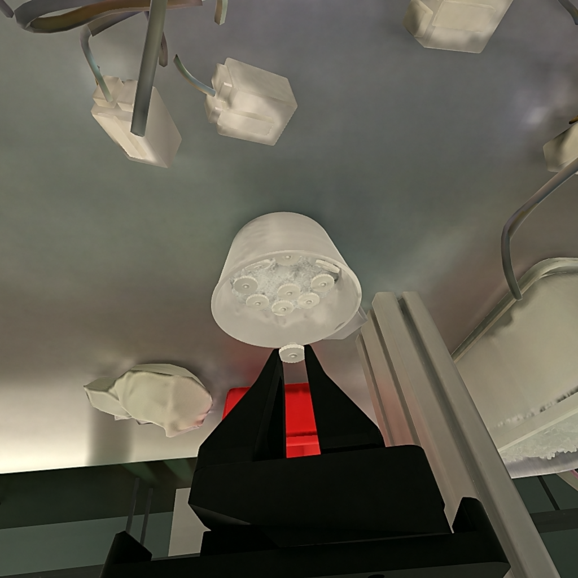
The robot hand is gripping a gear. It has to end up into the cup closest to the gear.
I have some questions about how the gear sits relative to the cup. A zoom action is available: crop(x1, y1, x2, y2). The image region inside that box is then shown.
crop(130, 170, 440, 480)
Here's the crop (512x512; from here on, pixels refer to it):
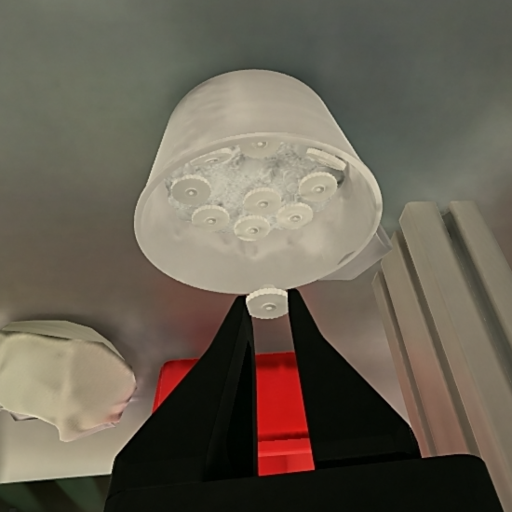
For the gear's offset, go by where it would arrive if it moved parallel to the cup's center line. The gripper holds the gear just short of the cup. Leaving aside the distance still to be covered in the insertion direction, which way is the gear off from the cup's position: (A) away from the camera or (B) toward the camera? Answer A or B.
B
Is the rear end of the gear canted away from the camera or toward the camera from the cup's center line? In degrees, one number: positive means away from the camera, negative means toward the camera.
-1
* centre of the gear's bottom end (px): (267, 288)
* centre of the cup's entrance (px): (260, 229)
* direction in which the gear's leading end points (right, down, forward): [-0.06, -0.73, 0.68]
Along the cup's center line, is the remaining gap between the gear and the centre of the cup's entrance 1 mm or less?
no
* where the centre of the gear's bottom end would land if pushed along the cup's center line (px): (259, 223)
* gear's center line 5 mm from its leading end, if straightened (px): (268, 301)
